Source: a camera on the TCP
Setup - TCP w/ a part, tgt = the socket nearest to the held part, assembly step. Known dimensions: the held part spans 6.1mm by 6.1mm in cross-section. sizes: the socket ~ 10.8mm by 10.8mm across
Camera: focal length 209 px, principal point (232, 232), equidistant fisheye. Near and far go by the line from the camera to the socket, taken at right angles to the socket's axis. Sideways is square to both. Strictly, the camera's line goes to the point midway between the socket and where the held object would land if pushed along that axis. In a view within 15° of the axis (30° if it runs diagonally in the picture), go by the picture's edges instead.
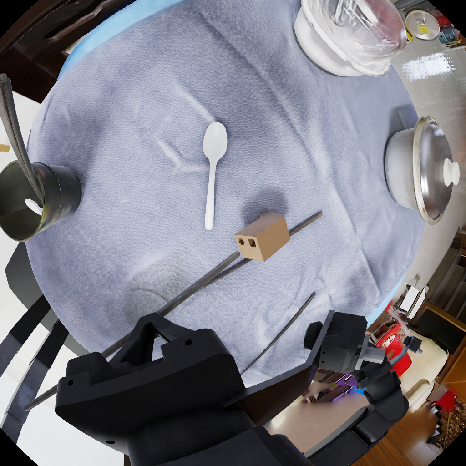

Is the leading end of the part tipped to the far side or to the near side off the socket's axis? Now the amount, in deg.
Far side, 12°
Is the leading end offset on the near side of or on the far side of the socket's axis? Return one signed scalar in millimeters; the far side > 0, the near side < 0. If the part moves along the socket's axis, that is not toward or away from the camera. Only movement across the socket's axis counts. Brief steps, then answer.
Leading end at (238, 252), socket at (252, 243)
Gap along the axis ≈ 26.9 mm
Pushed straight in, it lands at (254, 241)
Its miss has a component of 3.3 px to the near side
Scale that way ≈ 0.49 px/mm
Offset = 3.3 / 0.49 = 6.7 mm
Answer: -6.7
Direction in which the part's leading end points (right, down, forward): [0.59, -0.40, 0.70]
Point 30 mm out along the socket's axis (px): (234, 256)
